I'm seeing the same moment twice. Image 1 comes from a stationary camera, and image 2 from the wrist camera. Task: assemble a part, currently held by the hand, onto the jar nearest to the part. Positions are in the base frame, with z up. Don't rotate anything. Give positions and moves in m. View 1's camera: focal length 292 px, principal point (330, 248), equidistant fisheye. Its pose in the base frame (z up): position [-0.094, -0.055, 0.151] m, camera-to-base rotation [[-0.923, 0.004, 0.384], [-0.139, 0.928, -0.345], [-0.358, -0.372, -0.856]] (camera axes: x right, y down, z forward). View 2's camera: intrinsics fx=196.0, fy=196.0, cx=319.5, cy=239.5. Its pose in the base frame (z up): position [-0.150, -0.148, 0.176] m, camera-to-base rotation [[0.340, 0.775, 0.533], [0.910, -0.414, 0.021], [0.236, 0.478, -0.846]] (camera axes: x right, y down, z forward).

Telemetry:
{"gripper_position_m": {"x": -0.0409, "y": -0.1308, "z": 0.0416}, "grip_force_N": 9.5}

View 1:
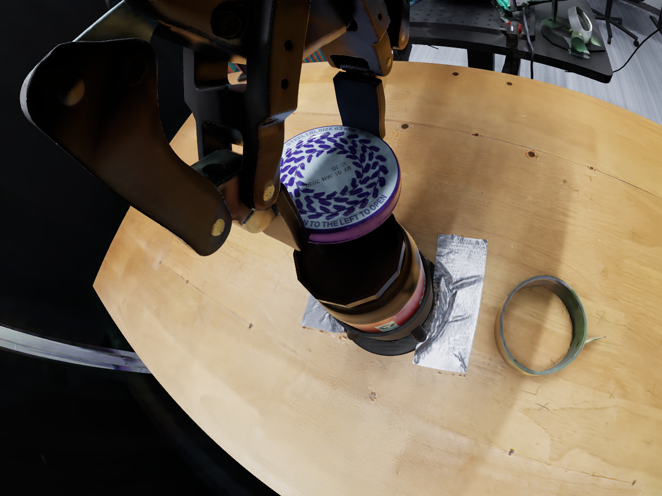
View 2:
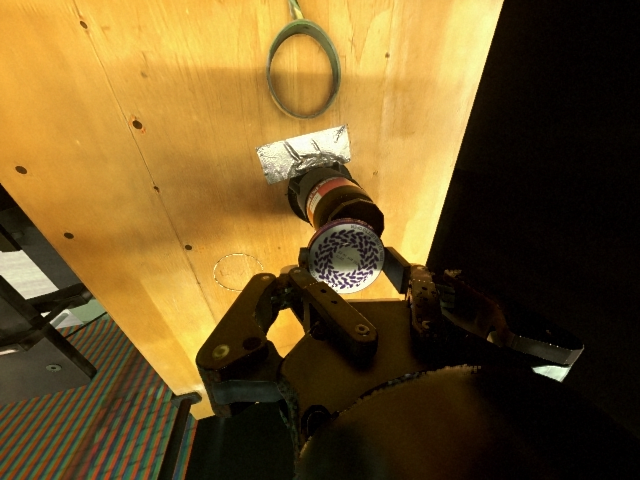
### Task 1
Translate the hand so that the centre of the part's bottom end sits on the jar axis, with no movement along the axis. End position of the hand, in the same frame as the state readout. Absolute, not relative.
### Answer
{"x": -0.0422, "y": -0.1079, "z": 0.0416}

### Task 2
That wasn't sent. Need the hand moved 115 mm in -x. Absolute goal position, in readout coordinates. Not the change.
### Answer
{"x": -0.1559, "y": -0.1308, "z": 0.0416}

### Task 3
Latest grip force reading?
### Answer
9.5 N
